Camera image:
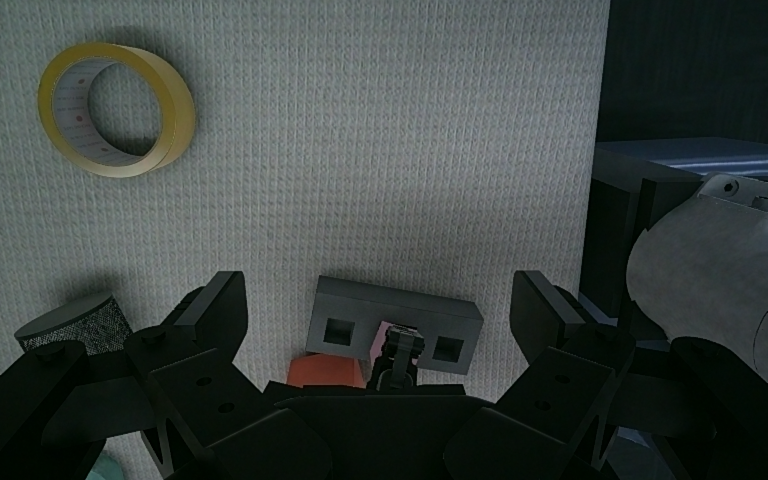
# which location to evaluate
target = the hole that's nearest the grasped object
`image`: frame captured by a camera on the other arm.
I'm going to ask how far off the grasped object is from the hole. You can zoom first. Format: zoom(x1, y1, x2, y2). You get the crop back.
zoom(340, 290, 440, 390)
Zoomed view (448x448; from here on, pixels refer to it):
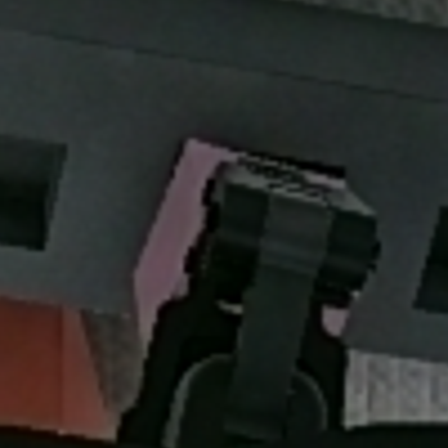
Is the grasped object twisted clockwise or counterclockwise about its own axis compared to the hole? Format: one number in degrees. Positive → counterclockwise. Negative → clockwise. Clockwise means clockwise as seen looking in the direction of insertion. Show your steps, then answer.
Across its leading end, its midline runs from (159,207) to (316,250)
Matched to the hole, that would run from (157,215) to (319,242)
So it's rolled about 7° clockwise
Answer: -7
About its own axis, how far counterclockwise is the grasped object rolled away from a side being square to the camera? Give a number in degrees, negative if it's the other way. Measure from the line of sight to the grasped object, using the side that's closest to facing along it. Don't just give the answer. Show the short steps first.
Across its leading end, its midline runs from (159,207) to (316,250)
Square to the camera, that would run from (155,239) to (321,218)
So it's rolled about 26° clockwise
Answer: -26
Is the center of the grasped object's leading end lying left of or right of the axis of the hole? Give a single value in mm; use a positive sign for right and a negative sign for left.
-1.1
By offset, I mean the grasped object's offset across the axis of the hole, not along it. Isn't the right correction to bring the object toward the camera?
No
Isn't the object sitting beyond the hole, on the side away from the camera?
No
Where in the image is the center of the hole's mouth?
(243,228)
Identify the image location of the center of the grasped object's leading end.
(238,229)
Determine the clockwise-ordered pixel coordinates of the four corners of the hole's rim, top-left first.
(177,139), (347,167), (307,314), (141,288)
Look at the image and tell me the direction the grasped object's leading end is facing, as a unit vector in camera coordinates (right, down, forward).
[-0.05, -0.32, 0.95]
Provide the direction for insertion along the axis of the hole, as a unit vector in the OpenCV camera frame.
[-0.06, -0.32, 0.95]
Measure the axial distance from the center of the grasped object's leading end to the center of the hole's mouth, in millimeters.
8.0 mm
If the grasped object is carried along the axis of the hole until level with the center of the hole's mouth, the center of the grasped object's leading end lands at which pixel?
(235,209)
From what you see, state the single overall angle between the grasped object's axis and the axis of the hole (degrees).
1°
